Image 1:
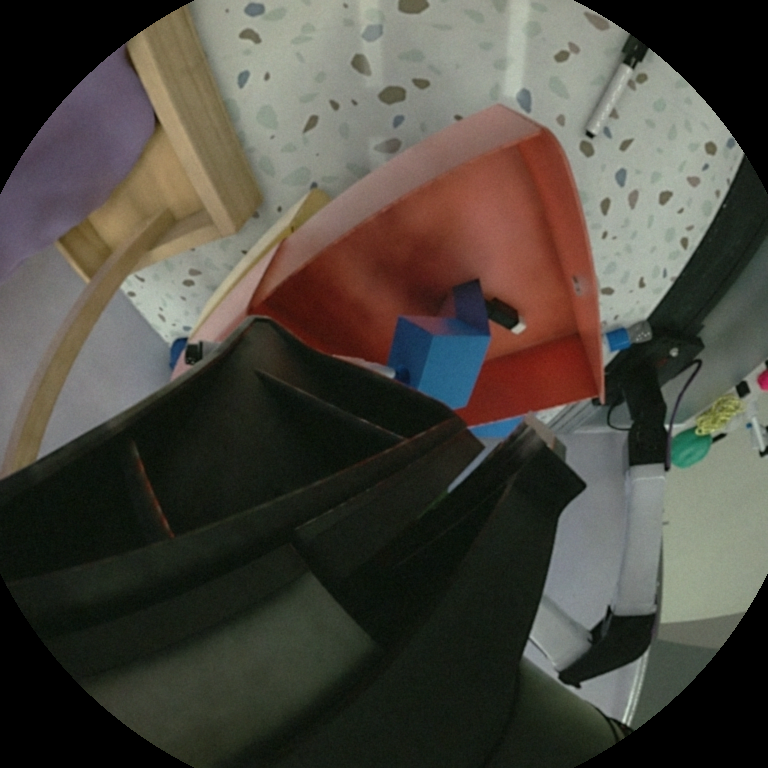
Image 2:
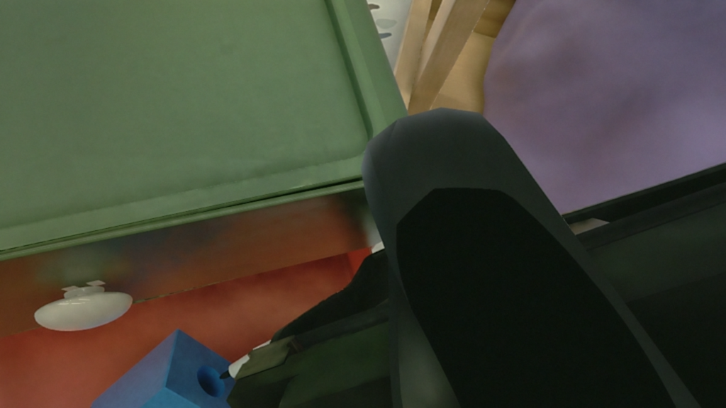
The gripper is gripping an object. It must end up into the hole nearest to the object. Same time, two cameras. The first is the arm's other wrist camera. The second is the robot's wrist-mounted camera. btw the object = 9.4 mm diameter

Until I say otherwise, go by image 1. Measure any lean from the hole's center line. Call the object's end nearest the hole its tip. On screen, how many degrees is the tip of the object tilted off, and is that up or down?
8°, down
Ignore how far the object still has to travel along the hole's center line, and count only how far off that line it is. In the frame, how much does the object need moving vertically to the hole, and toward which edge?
1.9 mm, toward the bottom edge
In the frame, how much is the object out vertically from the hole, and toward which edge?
1.9 mm, toward the top edge
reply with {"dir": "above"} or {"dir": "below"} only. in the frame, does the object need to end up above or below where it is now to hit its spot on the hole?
{"dir": "below"}
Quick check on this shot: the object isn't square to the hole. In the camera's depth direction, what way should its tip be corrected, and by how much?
Toward the camera, 10°
